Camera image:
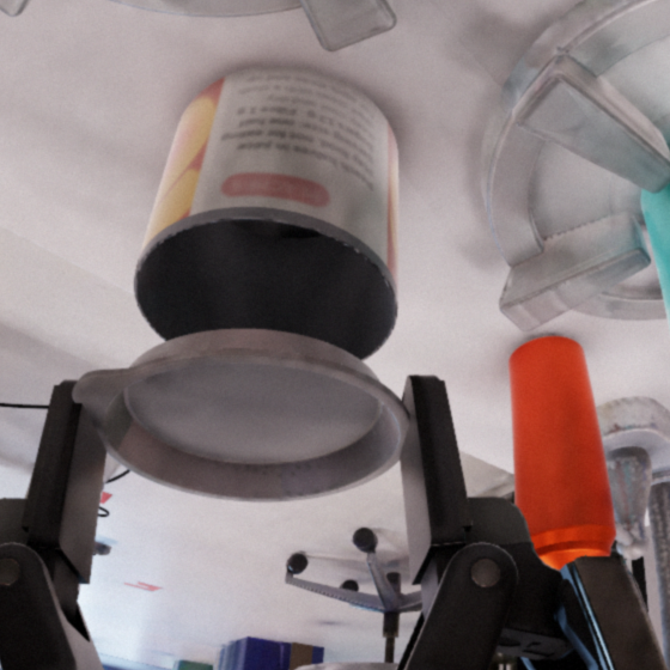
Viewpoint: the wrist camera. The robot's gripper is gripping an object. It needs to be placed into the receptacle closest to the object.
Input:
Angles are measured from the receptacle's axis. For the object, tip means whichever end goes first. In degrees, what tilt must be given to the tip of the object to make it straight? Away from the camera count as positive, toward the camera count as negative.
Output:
-2°
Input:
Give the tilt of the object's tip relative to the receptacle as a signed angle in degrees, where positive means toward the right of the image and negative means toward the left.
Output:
-5°
